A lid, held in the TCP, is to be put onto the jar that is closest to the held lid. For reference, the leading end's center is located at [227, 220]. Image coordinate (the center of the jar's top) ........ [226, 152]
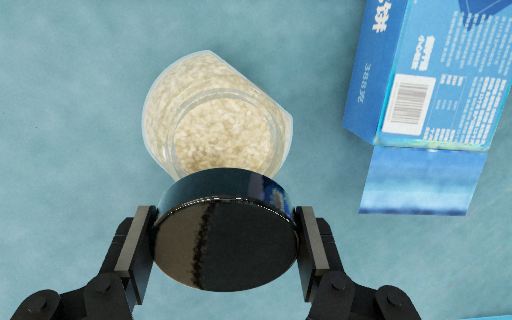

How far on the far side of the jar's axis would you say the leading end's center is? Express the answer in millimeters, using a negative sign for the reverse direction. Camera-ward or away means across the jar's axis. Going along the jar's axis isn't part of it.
27.5
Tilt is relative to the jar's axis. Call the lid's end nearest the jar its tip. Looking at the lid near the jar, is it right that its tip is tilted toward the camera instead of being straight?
Yes
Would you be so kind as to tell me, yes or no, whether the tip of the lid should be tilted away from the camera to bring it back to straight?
Yes
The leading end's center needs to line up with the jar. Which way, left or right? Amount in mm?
right, 6.3 mm
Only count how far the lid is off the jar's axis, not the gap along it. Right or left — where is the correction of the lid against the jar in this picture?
Right
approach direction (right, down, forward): [-0.17, -0.33, 0.93]
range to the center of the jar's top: 16.5 cm
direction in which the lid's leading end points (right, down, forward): [-0.04, -0.60, 0.80]
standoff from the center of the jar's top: 20.0 mm
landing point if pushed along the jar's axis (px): [224, 201]
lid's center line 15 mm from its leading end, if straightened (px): [230, 237]
